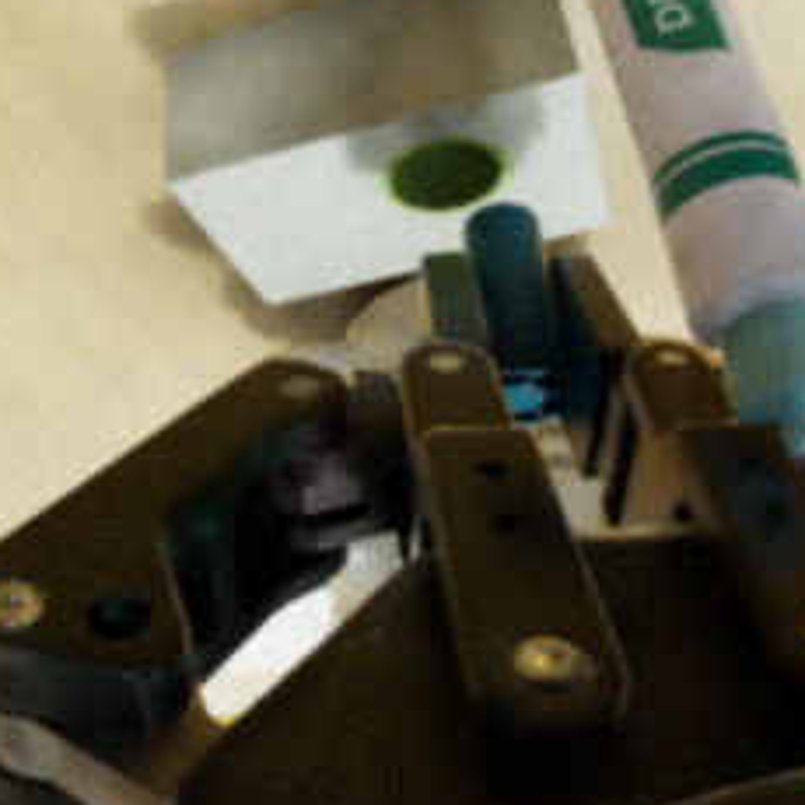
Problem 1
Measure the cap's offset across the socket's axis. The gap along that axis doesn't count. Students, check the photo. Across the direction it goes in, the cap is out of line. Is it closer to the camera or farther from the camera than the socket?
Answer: Farther

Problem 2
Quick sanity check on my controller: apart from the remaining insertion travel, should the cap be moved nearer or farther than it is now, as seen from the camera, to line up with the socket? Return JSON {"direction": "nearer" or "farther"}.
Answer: {"direction": "nearer"}

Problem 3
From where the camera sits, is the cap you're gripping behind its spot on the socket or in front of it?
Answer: Behind

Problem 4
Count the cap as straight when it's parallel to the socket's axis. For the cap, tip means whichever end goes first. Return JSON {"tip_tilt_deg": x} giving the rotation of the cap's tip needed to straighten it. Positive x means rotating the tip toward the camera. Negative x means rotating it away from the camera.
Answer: {"tip_tilt_deg": 7}

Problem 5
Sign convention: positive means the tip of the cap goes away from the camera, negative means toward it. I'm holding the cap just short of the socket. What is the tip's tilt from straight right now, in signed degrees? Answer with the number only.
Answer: 7

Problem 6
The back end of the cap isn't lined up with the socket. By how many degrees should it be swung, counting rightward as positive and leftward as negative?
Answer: +5°

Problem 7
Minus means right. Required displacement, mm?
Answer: 8.4 mm
